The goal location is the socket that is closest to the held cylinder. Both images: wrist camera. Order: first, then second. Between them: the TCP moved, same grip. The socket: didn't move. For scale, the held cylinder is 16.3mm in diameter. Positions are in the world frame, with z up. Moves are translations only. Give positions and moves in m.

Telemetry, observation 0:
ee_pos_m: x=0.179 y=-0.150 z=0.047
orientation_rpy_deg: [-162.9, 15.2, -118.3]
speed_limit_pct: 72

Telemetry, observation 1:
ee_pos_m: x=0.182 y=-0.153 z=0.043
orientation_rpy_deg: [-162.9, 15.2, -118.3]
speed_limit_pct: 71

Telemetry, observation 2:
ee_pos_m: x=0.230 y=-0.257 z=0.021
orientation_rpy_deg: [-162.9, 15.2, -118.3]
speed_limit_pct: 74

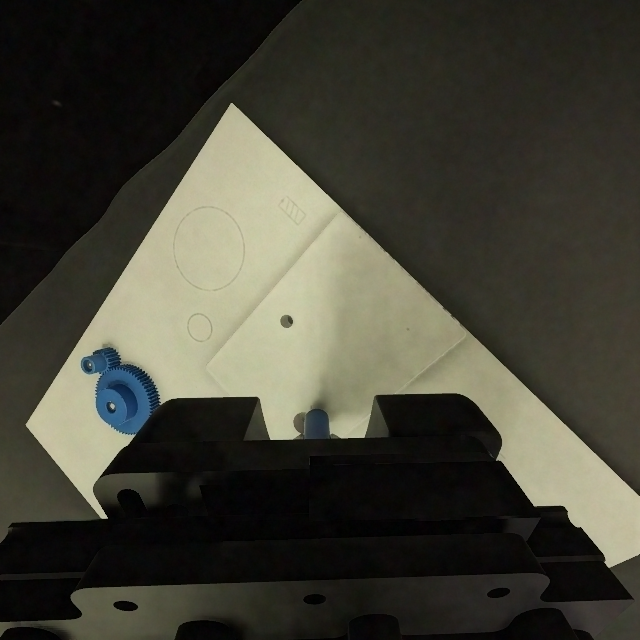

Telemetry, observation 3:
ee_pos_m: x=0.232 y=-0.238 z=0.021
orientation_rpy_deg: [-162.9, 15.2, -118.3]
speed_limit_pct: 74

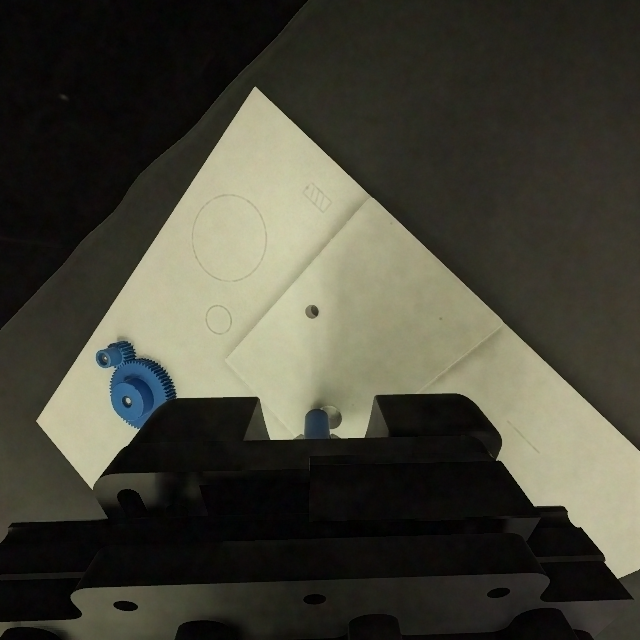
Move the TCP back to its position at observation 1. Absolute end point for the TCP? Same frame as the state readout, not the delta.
x=0.182 y=-0.153 z=0.043
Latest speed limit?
74%
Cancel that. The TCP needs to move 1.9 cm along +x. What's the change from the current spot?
x=0.019 y=0.000 z=0.000
